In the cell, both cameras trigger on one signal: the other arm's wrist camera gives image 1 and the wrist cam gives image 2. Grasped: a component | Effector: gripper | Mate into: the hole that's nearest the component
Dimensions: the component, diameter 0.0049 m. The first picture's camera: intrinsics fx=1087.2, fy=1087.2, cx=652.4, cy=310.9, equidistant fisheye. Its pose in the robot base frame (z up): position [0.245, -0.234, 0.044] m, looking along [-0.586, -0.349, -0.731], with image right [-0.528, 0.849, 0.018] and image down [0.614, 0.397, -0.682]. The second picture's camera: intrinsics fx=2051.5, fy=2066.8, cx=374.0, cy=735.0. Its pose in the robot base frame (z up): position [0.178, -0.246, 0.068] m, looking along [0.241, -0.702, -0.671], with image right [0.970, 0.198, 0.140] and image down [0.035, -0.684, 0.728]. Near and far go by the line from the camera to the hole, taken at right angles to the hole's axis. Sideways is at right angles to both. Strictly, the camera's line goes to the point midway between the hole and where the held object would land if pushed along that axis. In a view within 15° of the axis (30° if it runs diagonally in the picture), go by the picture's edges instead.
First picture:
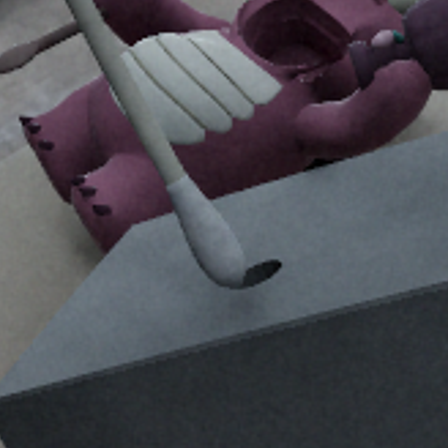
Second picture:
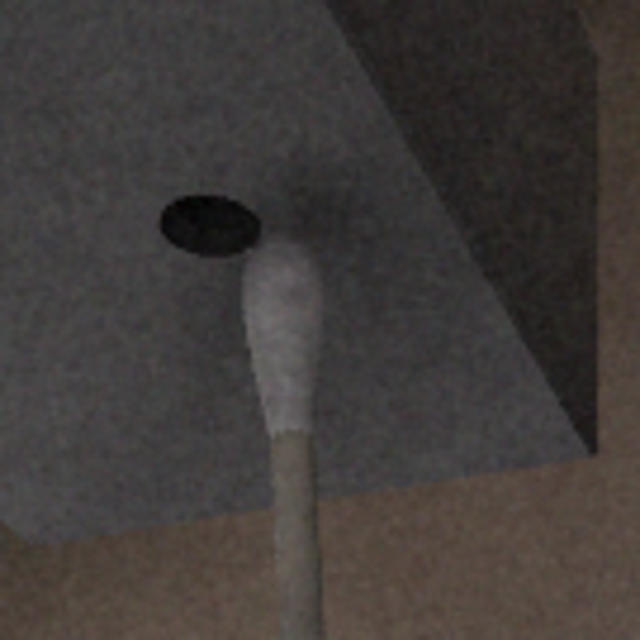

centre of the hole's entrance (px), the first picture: (257, 274)
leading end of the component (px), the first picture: (237, 286)
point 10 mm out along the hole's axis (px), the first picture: (221, 195)
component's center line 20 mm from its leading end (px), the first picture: (147, 129)
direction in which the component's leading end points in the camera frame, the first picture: [0.31, 0.78, 0.55]
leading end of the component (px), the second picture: (281, 230)
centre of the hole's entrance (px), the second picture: (210, 226)
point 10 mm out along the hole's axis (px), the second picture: (197, 370)
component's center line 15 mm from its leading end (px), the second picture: (293, 455)
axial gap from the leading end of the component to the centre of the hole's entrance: 1.2 mm
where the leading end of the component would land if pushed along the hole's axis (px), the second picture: (282, 214)
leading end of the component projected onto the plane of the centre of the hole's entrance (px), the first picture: (242, 295)
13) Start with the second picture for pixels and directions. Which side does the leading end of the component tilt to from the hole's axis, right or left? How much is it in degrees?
6.0° left
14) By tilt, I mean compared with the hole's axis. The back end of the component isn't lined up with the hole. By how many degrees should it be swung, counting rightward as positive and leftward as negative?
-6.0°
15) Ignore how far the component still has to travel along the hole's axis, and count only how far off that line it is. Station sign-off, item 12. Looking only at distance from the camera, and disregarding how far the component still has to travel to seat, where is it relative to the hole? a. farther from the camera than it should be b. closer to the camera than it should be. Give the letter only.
b
